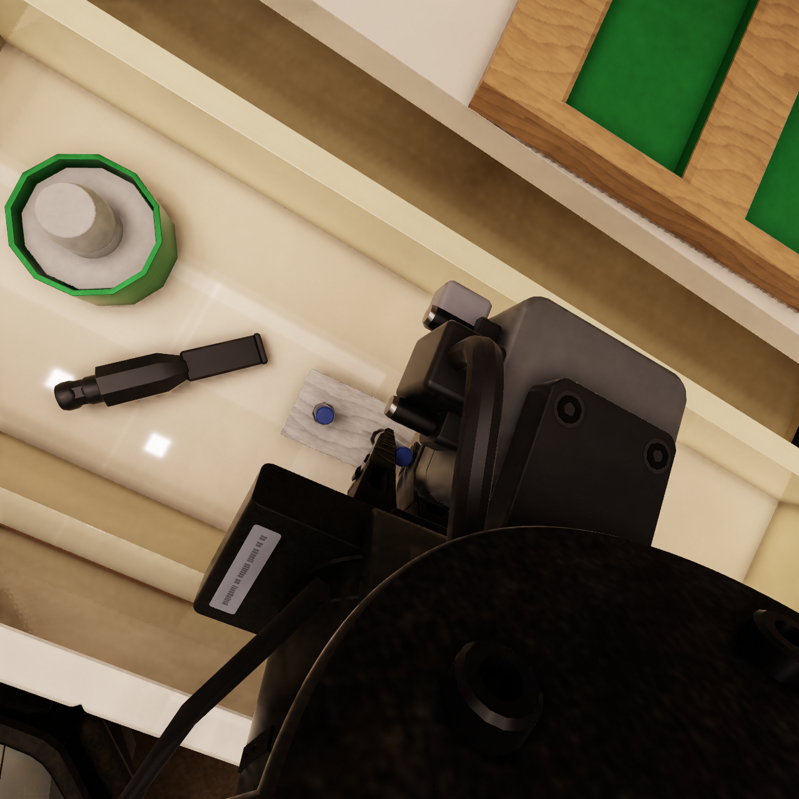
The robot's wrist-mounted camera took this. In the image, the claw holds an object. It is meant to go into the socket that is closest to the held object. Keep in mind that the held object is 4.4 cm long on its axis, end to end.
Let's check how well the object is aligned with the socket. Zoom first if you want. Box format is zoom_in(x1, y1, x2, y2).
zoom_in(330, 380, 430, 480)
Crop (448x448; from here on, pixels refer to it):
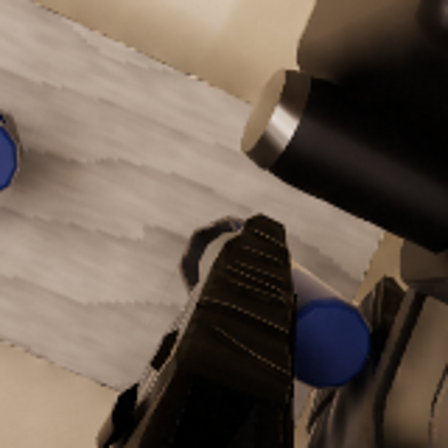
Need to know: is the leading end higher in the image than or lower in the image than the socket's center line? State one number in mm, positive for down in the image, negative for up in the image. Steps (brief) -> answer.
Leading end at x=236, y=269, socket at x=229, y=267
Gap along the axis ≈ 2.9 mm
Pushed straight in, it lands at x=232, y=266
Its miss has a component of 0.0 px up in the image
Scale that way ≈ 8.75 px/mm
Offset = 0.0 / 8.75 = 0.0 mm
Answer: 0.0
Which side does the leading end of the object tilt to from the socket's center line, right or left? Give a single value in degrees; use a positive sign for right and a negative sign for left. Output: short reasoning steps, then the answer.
Leading end at x=236, y=269
30 mm back along its center line: x=295, y=318
If it were straight, that would be at x=285, y=302
The difference has a component of 10.9 px right
At about 9.93 px/mm, that's 10.9 / 9.93 = 1.1 mm
Its rear end leans asin(1.1 / 30) = 2° that way, so its leading end points left
Answer: -2
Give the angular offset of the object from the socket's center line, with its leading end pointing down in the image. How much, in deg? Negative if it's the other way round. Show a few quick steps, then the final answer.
Leading end at x=236, y=269
30 mm back along its center line: x=295, y=318
If it were straight, that would be at x=285, y=302
The difference has a component of 15.7 px down in the image
At about 10.07 px/mm, that's 15.7 / 10.07 = 1.6 mm
Its rear end leans asin(1.6 / 30) = 3° that way, so its leading end points up in the image
Answer: -3
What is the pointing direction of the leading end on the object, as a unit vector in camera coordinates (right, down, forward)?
[-0.23, -0.08, 0.97]
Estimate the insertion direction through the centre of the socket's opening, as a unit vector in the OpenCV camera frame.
[-0.19, -0.03, 0.98]
